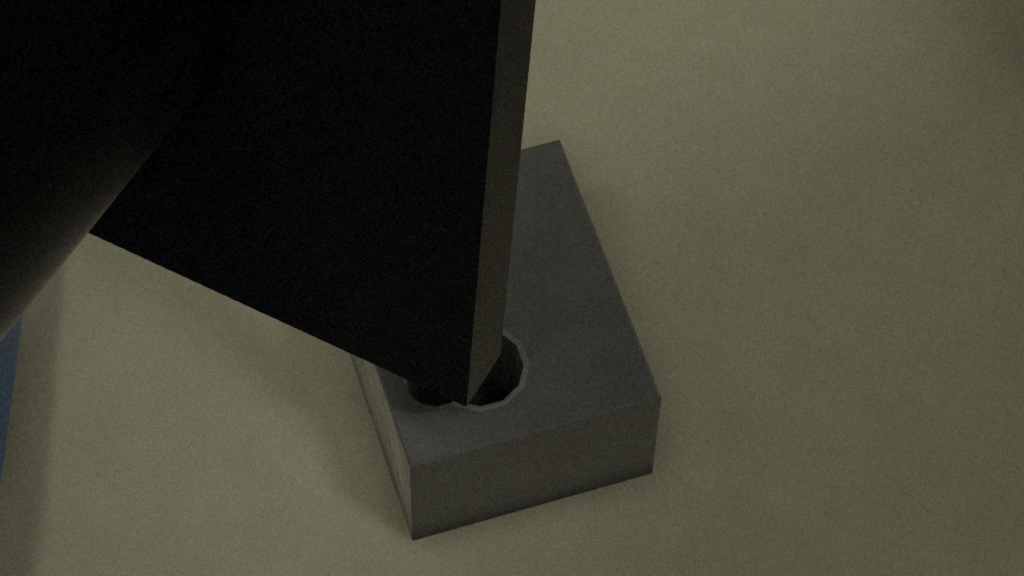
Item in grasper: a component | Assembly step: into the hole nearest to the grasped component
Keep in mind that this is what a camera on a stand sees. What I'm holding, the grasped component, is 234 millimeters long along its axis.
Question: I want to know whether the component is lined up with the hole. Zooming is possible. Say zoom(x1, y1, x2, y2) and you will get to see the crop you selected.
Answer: zoom(230, 220, 570, 560)
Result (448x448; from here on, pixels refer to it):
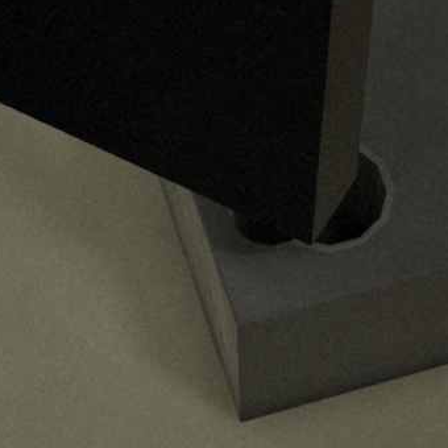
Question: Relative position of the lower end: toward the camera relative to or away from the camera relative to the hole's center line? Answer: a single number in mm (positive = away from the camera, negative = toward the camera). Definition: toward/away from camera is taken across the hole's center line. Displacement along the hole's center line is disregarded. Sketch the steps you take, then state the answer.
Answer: Lower end at (270, 212), hole at (327, 193)
Gap along the axis ≈ 5.9 mm
Pushed straight in, it lands at (270, 237)
Its miss has a component of 44.0 px toward the camera
Scale that way ≈ 7.83 px/mm
Offset = 44.0 / 7.83 = 5.6 mm
Answer: -5.6
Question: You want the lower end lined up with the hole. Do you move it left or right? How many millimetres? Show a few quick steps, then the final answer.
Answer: Lower end at (270, 212), hole at (327, 193)
Gap along the axis ≈ 5.9 mm
Pushed straight in, it lands at (270, 237)
Its miss has a component of 57.4 px left
Scale that way ≈ 8.94 px/mm
Offset = 57.4 / 8.94 = 6.4 mm
Answer: 6.4 mm right
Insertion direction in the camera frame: [-0.01, 0.51, 0.86]
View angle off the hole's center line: 29°
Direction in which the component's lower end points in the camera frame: [-0.03, 0.57, 0.82]
